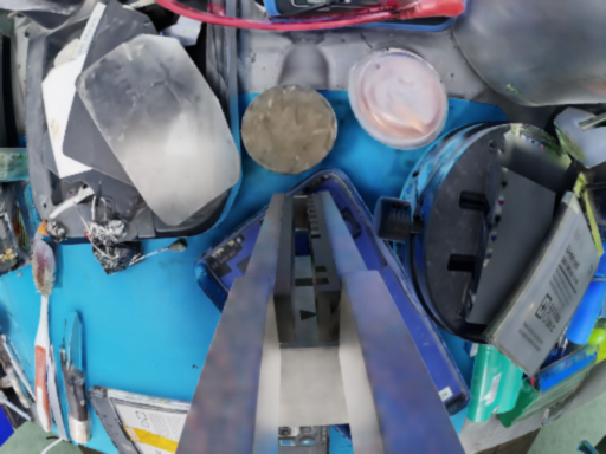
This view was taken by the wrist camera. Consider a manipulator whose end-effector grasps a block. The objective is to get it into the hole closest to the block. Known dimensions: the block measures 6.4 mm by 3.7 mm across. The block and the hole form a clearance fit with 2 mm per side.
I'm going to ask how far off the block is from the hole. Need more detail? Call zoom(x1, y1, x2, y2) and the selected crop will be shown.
zoom(220, 190, 350, 320)
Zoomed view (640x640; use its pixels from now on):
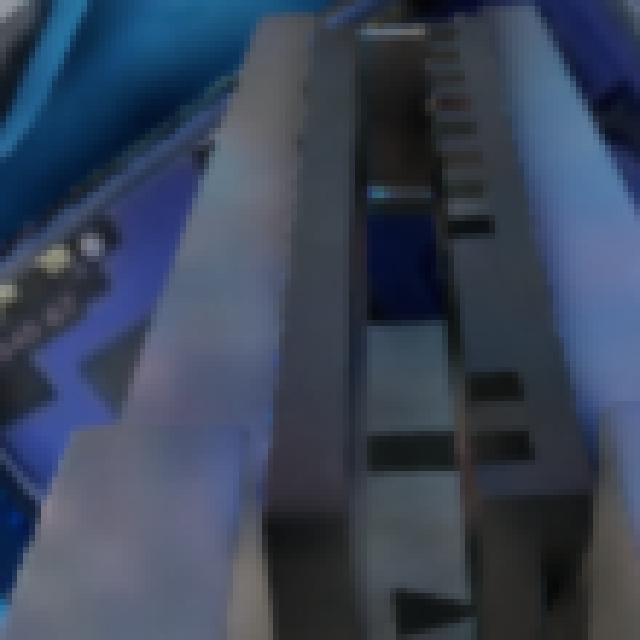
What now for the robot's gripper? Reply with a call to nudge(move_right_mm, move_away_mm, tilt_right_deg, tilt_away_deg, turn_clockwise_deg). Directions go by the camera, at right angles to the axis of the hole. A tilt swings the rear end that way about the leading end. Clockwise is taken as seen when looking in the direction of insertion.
nudge(0.2, -0.8, 0, -1, 6)
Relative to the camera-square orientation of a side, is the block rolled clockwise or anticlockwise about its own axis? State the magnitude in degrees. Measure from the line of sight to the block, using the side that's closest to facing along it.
Hard to tell from this view: somewhere between 3° anticlockwise and 32° anticlockwise. I'd look again from closer, or from another side.
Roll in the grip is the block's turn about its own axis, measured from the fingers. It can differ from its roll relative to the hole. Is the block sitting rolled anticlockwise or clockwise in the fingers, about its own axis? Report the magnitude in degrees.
Unclear from this view: somewhere between 17° clockwise and 12° anticlockwise. A closer look or another angle would help.
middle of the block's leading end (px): (406, 212)
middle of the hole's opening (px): (418, 451)
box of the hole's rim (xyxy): [343, 429, 495, 474]
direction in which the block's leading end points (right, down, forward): [0.04, 0.98, 0.18]
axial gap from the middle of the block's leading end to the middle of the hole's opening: 17.3 mm
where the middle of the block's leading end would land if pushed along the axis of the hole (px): (415, 447)
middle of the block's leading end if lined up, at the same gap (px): (409, 214)
